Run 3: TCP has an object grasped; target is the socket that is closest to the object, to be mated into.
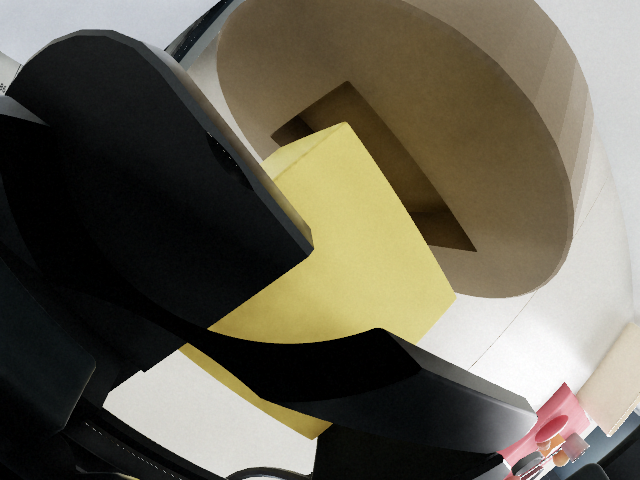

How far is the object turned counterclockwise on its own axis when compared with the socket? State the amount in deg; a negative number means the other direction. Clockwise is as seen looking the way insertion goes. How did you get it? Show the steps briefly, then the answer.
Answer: Across its leading end, its midline runs from [304, 136] to [403, 272]
Matched to the socket, that would run from [303, 136] to [403, 272]
So it's rolled about 0°
So: 0
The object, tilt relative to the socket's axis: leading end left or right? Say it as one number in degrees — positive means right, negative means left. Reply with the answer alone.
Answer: 9
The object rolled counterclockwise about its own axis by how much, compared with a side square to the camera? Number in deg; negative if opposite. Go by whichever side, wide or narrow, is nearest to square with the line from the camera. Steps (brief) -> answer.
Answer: Across its leading end, its midline runs from [304, 136] to [403, 272]
Square to the camera, that would run from [297, 147] to [420, 277]
So it's rolled about 23° clockwise
So: -23
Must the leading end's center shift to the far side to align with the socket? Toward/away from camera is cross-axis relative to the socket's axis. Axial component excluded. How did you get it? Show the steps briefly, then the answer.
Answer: Leading end at [359, 211], socket at [362, 183]
Gap along the axis ≈ 6.8 mm
Pushed straight in, it lands at [371, 196]
Its miss has a component of 4.2 px to the far side
Scale that way ≈ 1.26 px/mm
Offset = 4.2 / 1.26 = 3.3 mm
So: No
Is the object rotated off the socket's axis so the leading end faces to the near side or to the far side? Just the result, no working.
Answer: Near side
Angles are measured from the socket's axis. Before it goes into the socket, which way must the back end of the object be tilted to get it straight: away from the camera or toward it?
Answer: The back end must be tilted 3° toward the camera.
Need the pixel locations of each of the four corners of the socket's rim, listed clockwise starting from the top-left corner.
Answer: [269, 135], [347, 79], [477, 252], [368, 236]
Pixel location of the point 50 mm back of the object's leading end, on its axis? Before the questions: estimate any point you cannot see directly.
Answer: [246, 317]
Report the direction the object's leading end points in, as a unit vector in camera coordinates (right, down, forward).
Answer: [0.72, -0.68, 0.16]
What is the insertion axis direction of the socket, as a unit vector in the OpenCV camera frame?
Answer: [0.60, -0.77, 0.21]
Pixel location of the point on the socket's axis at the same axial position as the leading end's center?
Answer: [350, 199]
